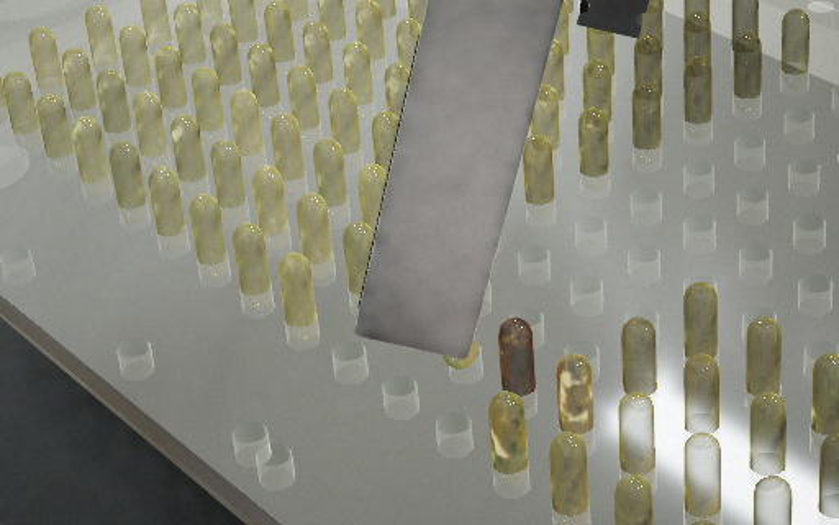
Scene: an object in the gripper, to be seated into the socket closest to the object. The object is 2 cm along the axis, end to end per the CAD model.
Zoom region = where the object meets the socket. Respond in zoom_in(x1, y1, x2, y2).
zoom_in(410, 310, 580, 480)
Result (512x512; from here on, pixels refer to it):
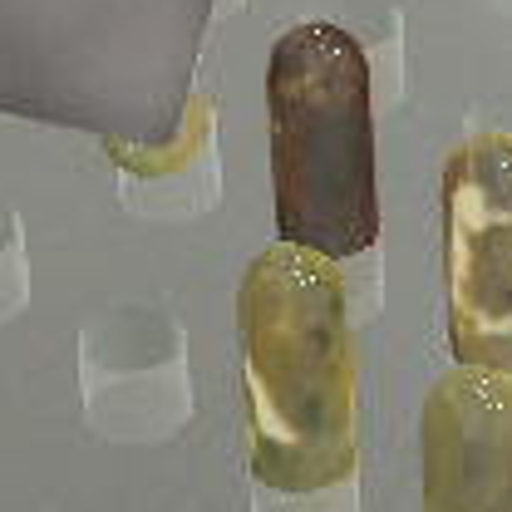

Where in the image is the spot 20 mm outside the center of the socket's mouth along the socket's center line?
(105, 61)

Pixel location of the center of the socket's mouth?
(131, 338)

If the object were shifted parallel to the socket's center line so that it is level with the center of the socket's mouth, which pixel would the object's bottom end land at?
(169, 345)

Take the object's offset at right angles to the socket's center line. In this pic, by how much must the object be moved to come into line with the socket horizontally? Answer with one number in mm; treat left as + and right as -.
+2.2 mm

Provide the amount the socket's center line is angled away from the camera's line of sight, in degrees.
52

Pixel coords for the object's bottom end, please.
(154, 168)

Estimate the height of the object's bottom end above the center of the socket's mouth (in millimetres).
12.9

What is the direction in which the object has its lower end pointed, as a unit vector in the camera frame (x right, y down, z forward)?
[0.11, 0.83, 0.54]
